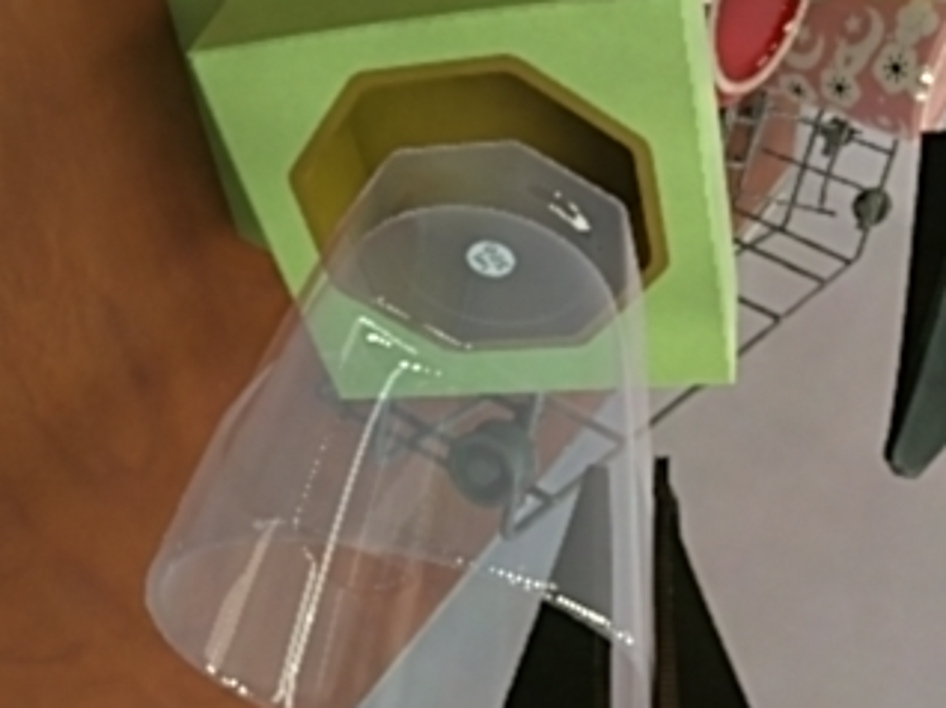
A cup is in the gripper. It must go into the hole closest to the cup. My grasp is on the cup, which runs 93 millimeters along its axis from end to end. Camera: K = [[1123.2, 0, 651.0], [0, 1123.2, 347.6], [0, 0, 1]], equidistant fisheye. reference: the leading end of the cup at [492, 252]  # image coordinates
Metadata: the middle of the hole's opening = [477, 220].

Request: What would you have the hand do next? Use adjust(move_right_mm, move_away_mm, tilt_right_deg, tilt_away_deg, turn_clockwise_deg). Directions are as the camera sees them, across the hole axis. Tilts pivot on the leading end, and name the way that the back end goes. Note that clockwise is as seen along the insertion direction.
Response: adjust(-4.9, 0.4, -1, -4, 0)

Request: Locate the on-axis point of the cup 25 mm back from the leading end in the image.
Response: [469, 344]

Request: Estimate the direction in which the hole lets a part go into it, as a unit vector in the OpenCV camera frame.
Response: [0.07, -0.71, 0.70]

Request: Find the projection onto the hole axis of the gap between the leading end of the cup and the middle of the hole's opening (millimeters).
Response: 9.2

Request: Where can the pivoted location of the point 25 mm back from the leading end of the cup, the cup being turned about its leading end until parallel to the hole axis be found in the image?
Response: [470, 337]

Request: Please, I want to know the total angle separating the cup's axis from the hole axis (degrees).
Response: 4
